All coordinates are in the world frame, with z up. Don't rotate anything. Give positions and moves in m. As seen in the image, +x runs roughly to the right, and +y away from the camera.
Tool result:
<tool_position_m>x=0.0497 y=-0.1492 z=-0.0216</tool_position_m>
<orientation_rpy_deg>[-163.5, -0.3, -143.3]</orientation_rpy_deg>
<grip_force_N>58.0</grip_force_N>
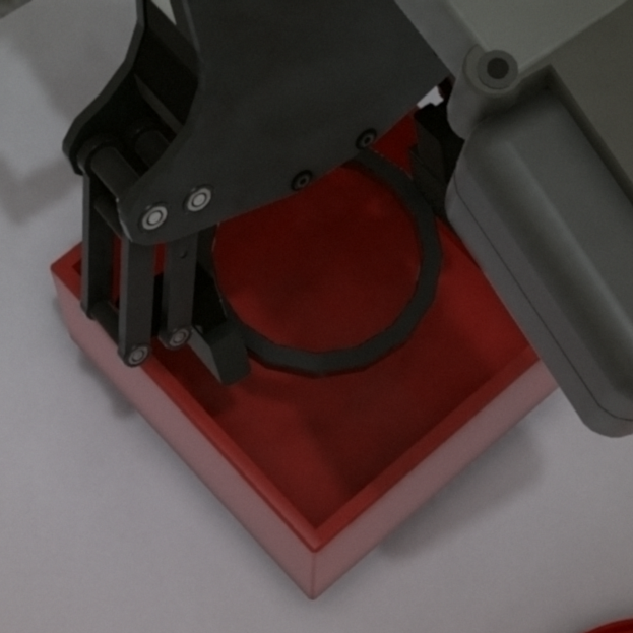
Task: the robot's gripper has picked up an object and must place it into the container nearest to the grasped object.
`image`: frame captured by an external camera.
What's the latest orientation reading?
[-163.5, -0.3, -143.3]
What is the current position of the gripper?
x=0.0497 y=-0.1492 z=-0.0216
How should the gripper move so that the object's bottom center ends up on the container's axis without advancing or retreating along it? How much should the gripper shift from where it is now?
x=0.0032 y=-0.0031 z=0.0000
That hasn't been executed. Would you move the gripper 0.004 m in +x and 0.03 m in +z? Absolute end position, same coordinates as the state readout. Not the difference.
x=0.0537 y=-0.1492 z=0.0084
